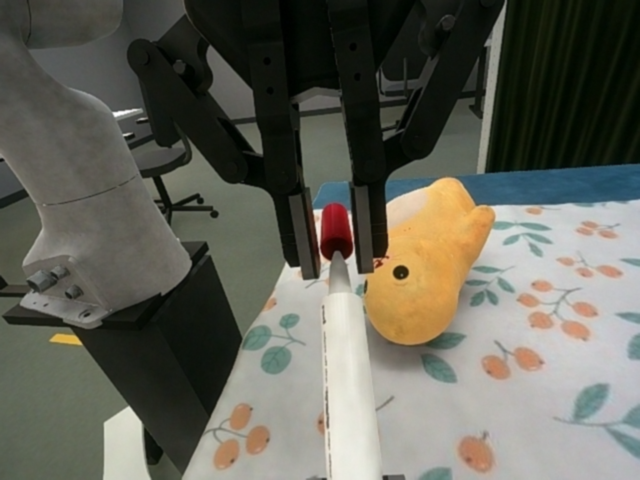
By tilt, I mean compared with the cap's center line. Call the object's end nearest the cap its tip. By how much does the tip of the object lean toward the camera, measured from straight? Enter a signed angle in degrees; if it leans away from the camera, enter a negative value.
21°

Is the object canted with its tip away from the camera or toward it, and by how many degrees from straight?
Tip toward the camera, 21°
